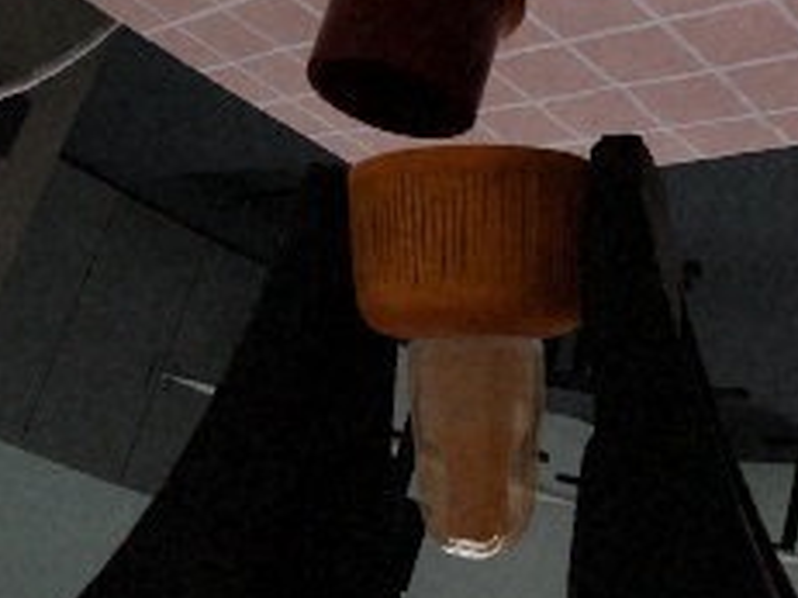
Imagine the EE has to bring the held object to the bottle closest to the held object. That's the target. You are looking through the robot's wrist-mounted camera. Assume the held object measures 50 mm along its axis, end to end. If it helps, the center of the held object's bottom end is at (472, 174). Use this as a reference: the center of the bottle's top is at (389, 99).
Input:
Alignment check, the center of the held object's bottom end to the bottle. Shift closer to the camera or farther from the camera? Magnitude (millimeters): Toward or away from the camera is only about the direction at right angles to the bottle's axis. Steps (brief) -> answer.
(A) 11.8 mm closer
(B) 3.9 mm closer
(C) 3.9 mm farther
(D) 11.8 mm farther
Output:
Leading end at (472, 174), bottle at (389, 99)
Gap along the axis ≈ 8.3 mm
Pushed straight on, it lands at (488, 118)
Its miss has a component of 11.3 px closer to the camera
Scale that way ≈ 2.91 px/mm
Offset = 11.3 / 2.91 = 3.9 mm
Answer: C
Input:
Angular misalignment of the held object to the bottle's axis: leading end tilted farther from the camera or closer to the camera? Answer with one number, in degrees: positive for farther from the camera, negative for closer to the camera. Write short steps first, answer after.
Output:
If it were straight, the held object would be seen about 70° from end-on
It's seen about 77° from end-on
Its back end leans 77 - 70 = 7° farther from the camera, so its leading end points closer to the camera
Answer: -7
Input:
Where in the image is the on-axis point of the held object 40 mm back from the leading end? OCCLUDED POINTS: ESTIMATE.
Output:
(473, 483)
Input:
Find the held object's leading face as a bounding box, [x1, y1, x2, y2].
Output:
[347, 142, 597, 198]
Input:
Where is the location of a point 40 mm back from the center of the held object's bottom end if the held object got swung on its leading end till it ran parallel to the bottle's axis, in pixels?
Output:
(383, 471)
